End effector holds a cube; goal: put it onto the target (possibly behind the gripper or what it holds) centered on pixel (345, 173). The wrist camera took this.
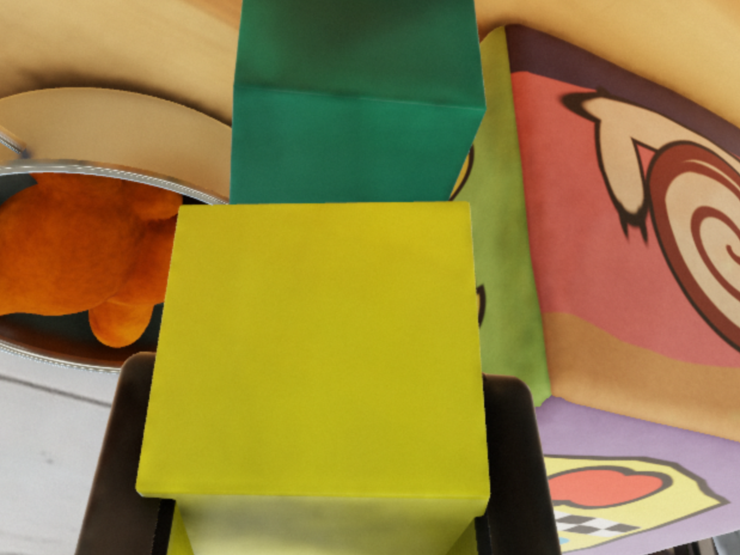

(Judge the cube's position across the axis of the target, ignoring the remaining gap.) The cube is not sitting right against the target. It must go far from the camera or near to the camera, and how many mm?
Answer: Far from the camera, by 3.6 mm.
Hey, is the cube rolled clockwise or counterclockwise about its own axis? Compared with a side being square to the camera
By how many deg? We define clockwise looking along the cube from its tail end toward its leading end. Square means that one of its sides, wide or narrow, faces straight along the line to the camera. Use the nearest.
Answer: 4.8 degrees counterclockwise
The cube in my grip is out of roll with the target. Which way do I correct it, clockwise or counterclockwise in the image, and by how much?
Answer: Clockwise, by 10.9°.
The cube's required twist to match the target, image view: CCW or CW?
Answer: CW
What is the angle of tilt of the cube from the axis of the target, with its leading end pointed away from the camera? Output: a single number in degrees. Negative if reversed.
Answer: -0.4
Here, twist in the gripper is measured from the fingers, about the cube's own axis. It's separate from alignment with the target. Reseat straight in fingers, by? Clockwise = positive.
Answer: +7.3°
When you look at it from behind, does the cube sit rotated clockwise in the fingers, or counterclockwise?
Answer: counterclockwise
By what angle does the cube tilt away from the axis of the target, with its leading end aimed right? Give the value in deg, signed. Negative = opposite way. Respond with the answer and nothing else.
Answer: 0.9
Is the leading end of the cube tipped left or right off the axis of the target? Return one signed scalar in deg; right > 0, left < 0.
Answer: 0.9
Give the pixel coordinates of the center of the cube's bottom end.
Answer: [331, 276]
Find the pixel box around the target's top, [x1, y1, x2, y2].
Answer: [226, 84, 490, 242]
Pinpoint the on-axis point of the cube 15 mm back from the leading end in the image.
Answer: [327, 403]
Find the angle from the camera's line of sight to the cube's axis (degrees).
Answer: 60.7
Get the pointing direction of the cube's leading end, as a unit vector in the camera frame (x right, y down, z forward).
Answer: [0.04, -0.84, 0.54]
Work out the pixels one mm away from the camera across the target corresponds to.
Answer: 4.7
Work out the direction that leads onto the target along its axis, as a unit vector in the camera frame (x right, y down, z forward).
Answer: [0.02, -0.84, 0.55]
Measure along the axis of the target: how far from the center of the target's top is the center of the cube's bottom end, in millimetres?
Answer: 17.3 mm
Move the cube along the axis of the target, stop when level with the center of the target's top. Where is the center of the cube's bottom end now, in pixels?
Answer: [333, 155]
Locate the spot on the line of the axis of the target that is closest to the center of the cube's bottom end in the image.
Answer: [344, 292]
